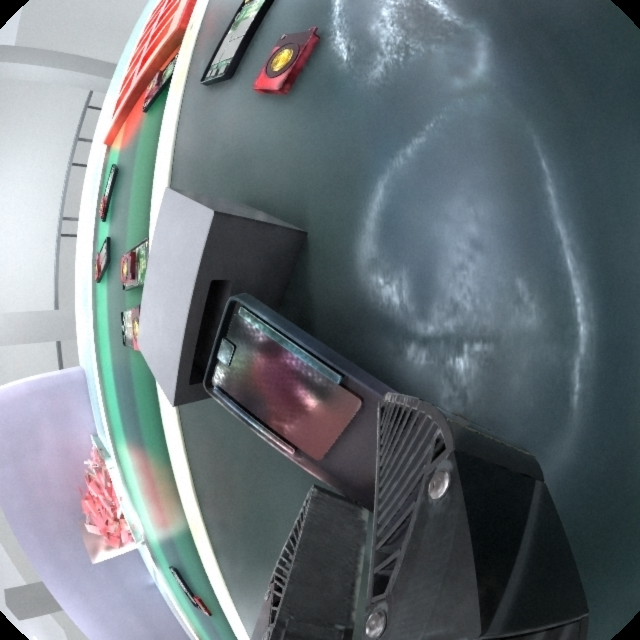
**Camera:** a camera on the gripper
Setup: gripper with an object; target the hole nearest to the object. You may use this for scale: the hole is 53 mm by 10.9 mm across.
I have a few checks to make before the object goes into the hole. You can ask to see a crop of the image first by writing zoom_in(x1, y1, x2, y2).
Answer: zoom_in(130, 220, 440, 530)
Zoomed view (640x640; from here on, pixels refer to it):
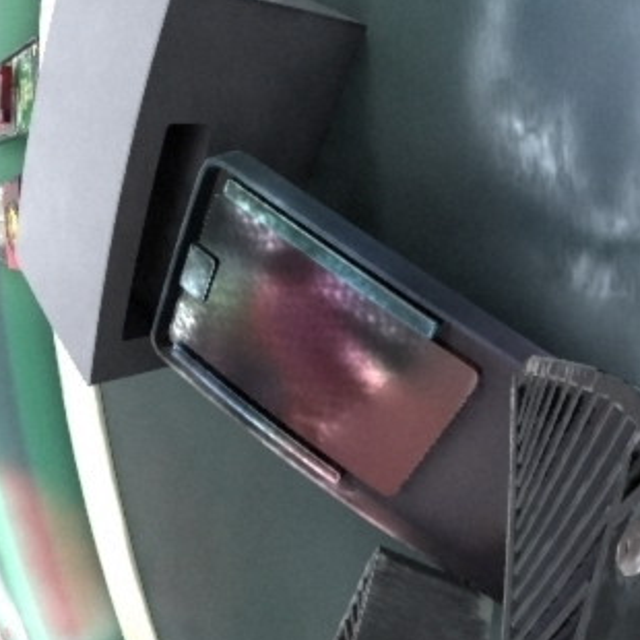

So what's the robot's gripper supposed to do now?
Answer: Tilt the object's tail end 8° to the left and 15° toward the viewer, pivoting on its leading end. Move the object 2 mm to the left. Then slide it straight in.

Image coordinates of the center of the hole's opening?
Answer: [162, 240]

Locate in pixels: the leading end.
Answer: [184, 251]

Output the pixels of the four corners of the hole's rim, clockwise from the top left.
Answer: [168, 123], [214, 124], [160, 333], [121, 341]

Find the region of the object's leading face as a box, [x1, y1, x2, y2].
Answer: [148, 150, 228, 339]

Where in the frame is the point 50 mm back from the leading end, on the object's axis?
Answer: [385, 404]

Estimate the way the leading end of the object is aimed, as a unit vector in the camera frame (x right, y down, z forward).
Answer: [-0.81, -0.53, 0.24]

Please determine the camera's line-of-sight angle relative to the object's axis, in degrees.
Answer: 63°

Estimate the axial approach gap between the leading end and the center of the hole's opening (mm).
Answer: 7 mm

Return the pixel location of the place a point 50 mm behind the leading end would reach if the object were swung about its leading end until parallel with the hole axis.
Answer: [349, 420]

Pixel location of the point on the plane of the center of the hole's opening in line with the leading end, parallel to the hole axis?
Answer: [168, 234]

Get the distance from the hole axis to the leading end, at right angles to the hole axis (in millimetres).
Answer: 2 mm
